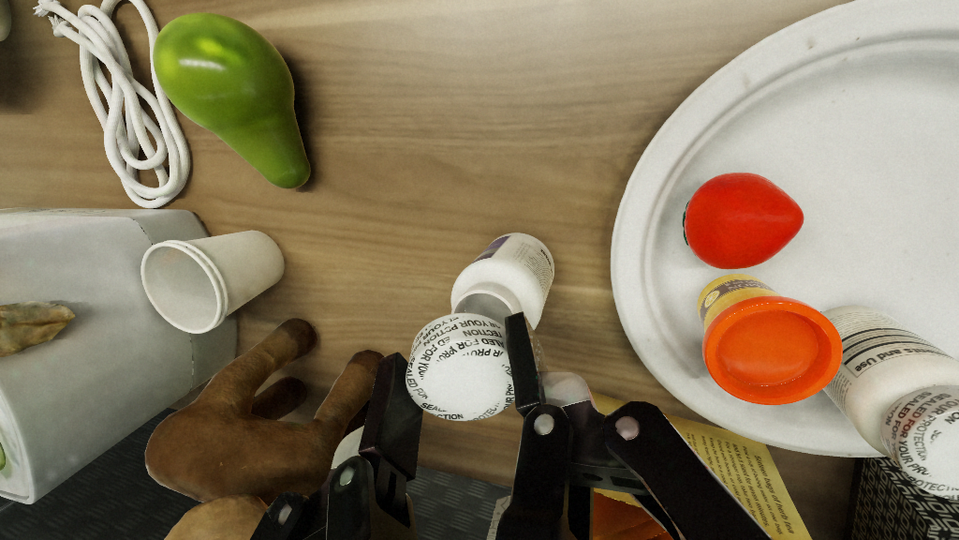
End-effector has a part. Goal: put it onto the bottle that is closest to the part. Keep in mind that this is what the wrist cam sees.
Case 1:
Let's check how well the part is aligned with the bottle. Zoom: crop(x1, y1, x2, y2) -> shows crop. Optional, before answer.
crop(340, 220, 550, 430)
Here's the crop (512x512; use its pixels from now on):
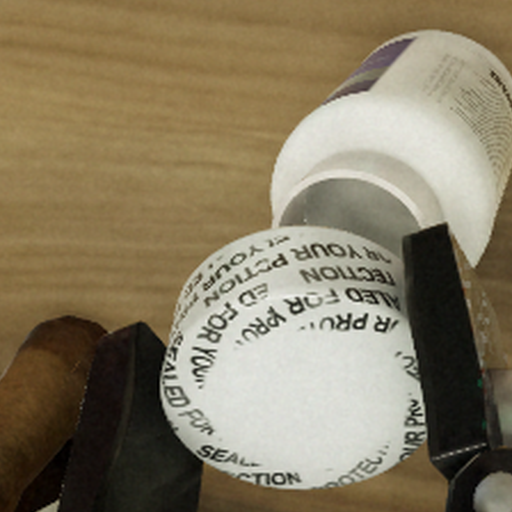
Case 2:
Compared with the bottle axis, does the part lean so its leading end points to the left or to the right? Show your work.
Leading end at (302, 318)
10 mm back along its center line: (301, 367)
If it were straight, that would be at (280, 352)
The difference has a component of 19.4 px to the right
At about 6.69 px/mm, that's 19.4 / 6.69 = 2.9 mm
Its back end leans asin(2.9 / 10) = 17° that way, so its leading end points to the left
=> left
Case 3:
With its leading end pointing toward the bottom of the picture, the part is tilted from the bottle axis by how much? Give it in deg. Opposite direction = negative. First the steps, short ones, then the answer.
Leading end at (302, 318)
10 mm back along its center line: (301, 367)
If it were straight, that would be at (280, 352)
The difference has a component of 14.2 px toward the bottom of the picture
At about 6.05 px/mm, that's 14.2 / 6.05 = 2.3 mm
Its back end leans asin(2.3 / 10) = 13° that way, so its leading end points toward the top of the picture
=> -13
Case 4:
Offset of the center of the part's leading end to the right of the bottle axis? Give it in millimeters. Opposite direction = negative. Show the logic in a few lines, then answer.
Leading end at (302, 318), bottle at (351, 249)
Gap along the axis ≈ 32.6 mm
Pushed straight on, it lands at (358, 230)
Its miss has a component of 7.0 px to the right
Scale that way ≈ 5.31 px/mm
Offset = 7.0 / 5.31 = 1.3 mm
=> +1.3
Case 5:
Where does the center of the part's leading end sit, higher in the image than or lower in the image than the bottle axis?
higher
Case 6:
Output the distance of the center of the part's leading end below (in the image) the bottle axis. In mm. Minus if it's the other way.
-4.1
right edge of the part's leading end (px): (427, 310)
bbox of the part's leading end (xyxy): [177, 219, 425, 404]
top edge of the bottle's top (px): (351, 169)
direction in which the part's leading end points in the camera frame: [-0.02, -0.54, 0.84]
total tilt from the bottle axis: 22 degrees
